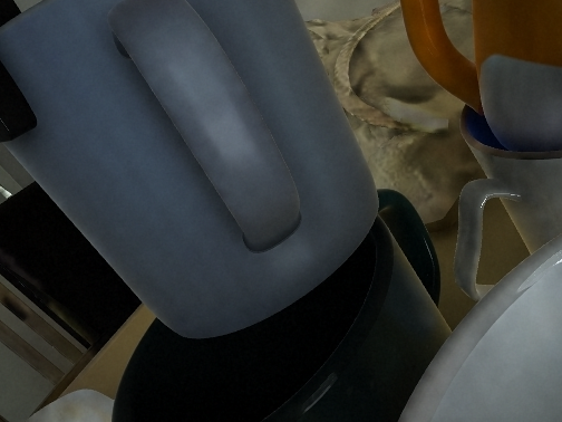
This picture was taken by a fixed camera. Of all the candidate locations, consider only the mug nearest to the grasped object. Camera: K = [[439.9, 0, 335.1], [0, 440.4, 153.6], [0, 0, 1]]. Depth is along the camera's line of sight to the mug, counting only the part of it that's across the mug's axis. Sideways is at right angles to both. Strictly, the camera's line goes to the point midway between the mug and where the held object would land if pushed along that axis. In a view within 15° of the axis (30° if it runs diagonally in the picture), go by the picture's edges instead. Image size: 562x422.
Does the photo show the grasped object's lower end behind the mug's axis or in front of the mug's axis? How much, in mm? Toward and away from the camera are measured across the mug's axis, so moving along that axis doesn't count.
6.8 mm behind
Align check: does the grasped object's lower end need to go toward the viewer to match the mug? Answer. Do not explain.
yes
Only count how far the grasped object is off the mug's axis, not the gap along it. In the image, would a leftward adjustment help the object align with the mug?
Yes
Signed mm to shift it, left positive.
16.8 mm
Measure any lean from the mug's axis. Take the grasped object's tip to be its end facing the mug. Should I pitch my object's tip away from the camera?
Yes.
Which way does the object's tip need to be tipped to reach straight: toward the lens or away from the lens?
Away from the lens, by 4°.
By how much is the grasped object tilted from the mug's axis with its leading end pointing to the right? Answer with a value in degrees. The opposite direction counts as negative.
-5
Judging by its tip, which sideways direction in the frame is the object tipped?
Left
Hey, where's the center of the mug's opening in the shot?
(248, 301)
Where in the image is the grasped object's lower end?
(276, 249)
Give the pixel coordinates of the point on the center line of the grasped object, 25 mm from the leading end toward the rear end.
(237, 187)
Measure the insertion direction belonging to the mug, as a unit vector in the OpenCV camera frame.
[0.50, 0.79, 0.35]
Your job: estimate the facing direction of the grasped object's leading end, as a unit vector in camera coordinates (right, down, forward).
[0.46, 0.85, 0.26]
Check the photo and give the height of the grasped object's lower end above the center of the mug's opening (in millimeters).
4.3
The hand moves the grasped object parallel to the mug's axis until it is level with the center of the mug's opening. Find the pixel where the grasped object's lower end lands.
(283, 258)
